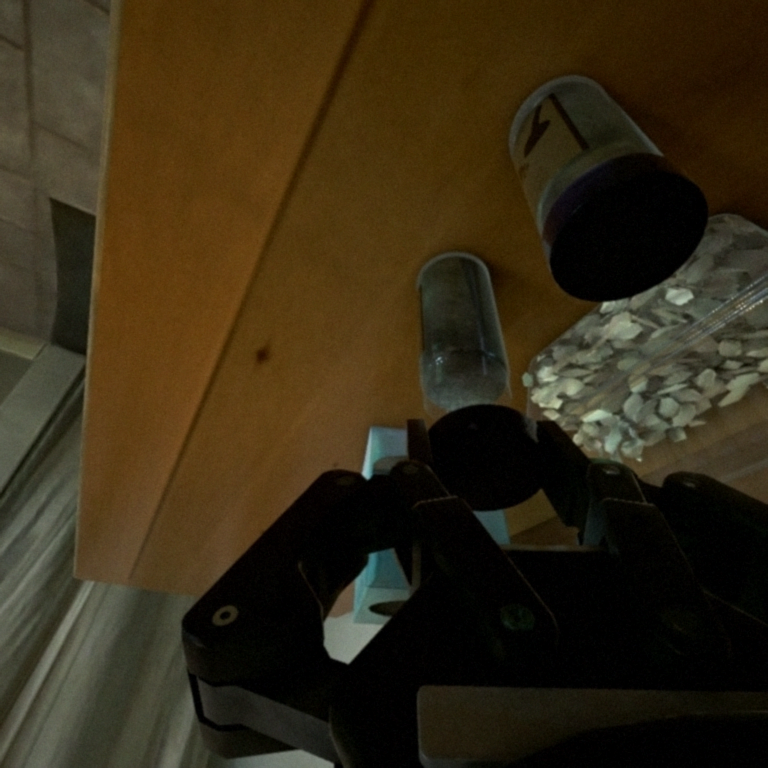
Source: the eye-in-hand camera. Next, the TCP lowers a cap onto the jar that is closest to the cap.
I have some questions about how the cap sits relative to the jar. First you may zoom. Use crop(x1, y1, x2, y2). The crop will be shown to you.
crop(350, 230, 610, 490)
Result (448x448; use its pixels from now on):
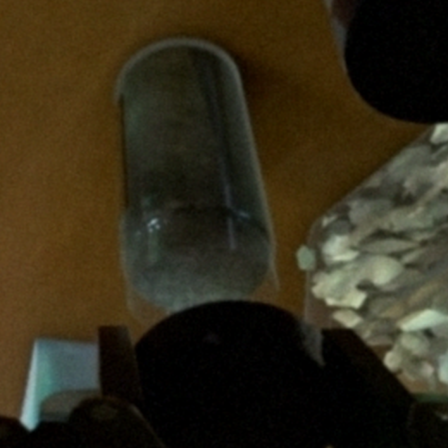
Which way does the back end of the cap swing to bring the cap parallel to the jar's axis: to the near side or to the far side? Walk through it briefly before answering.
If it were straight, the cap would be seen about 59° from end-on
It's seen about 46° from end-on
Its back end leans 59 - 46 = 13° to the near side, so its leading end points to the far side
So: Far side
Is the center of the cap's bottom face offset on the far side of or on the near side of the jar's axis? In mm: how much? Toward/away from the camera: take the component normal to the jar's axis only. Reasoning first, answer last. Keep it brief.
Leading end at [226, 375], jar at [199, 273]
Gap along the axis ≈ 41.0 mm
Pushed straight on, it lands at [207, 238]
Its miss has a component of 33.3 px to the near side
Scale that way ≈ 2.45 px/mm
Offset = 33.3 / 2.45 = 13.6 mm
So: Near side, 13.6 mm
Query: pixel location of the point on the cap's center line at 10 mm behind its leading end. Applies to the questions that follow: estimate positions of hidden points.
[231, 410]
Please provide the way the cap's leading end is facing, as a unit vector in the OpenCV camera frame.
[0.07, -0.61, 0.79]
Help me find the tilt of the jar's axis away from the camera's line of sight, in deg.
51 degrees
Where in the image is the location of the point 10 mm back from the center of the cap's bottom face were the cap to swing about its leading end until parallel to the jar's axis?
[232, 416]
